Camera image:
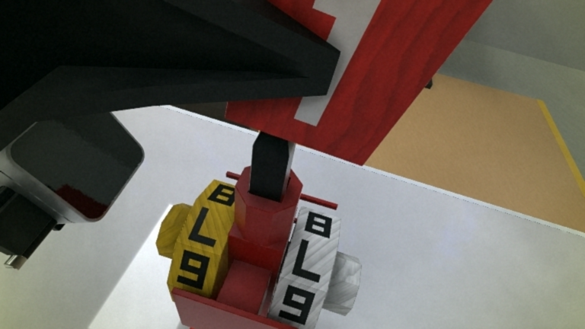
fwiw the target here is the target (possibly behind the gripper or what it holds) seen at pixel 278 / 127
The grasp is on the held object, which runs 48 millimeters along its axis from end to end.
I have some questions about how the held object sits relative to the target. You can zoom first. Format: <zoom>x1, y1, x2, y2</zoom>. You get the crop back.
<zoom>190, 10, 400, 220</zoom>
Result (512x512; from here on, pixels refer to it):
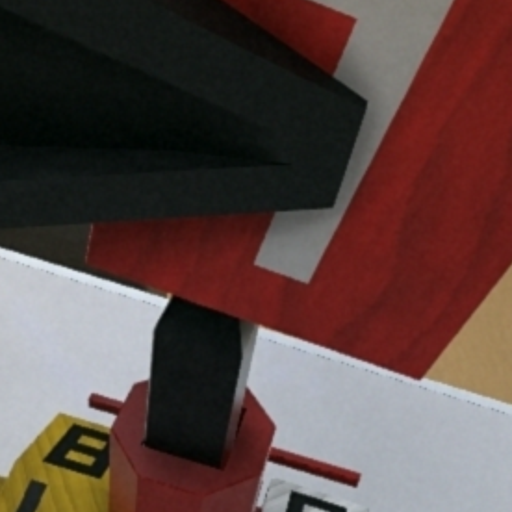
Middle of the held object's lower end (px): (269, 270)
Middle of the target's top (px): (215, 287)
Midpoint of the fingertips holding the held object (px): (367, 83)
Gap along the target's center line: 6.3 mm
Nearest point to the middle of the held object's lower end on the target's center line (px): (221, 248)
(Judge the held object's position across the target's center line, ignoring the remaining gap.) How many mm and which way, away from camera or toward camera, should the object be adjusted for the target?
2.4 mm away from the camera.
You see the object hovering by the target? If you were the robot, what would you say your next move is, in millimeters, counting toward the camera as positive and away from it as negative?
-2.4 mm
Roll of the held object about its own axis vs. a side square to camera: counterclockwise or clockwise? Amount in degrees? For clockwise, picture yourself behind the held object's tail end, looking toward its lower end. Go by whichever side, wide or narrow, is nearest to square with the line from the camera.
7° counterclockwise
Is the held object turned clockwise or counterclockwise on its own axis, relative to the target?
Counterclockwise
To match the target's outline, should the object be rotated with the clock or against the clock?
with
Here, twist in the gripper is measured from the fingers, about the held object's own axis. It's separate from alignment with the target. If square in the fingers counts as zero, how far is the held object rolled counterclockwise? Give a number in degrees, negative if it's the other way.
2
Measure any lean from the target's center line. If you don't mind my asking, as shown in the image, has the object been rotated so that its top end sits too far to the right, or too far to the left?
Its top end sits 9° too far to the right.
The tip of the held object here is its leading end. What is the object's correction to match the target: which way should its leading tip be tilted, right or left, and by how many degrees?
Right, 9 degrees
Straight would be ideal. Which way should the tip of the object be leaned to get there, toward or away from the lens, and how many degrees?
Toward the lens, 4°
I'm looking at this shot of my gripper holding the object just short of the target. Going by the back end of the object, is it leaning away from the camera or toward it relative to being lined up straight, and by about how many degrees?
Toward the camera, 4°
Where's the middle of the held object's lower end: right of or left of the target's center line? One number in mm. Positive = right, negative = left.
6.3
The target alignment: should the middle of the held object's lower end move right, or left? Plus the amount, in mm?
6.3 mm left
